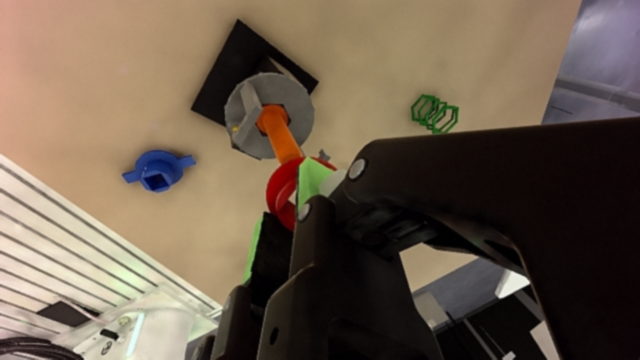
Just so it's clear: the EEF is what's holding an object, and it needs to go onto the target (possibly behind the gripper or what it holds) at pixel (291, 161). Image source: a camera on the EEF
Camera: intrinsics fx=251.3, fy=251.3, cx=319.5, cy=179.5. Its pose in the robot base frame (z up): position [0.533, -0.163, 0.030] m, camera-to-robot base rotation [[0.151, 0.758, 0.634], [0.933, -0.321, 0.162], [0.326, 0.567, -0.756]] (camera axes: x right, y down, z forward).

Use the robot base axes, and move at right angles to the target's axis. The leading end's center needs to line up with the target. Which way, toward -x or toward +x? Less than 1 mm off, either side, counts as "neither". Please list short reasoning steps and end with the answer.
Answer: Move to the right ≈ 0.1 mm, along [-0.14, 0.99, 0.00]
Move away from the viewer ≈ -4.6 mm, along [0.99, 0.14, 0.00]
x: 0.1 × -0.14 + -4.6 × 0.99 = -4.6 mm
Answer: -x
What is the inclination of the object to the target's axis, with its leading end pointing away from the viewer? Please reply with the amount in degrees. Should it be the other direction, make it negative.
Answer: 28
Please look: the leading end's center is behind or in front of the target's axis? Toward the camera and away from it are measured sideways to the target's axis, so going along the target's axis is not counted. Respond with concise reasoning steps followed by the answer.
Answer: Leading end at [308, 197], target at [291, 161]
Gap along the axis ≈ 26.6 mm
Pushed straight on, it lands at [294, 167]
Its miss has a component of 6.8 px away from the viewer
Scale that way ≈ 1.48 px/mm
Offset = 6.8 / 1.48 = 4.6 mm
Answer: Behind
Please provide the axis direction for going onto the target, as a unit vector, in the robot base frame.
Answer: [0.00, 0.00, -1.00]
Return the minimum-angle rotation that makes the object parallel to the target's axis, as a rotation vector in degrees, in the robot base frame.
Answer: [-23, 24, 0]
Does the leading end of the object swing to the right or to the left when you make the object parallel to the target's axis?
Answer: Left
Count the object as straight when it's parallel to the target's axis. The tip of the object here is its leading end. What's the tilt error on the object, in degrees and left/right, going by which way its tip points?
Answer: 19° right
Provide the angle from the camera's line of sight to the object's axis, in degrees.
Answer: 24°
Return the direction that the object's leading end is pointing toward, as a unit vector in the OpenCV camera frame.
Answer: [0.15, -0.30, 0.94]
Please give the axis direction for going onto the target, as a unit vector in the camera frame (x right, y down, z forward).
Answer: [-0.33, -0.57, 0.76]
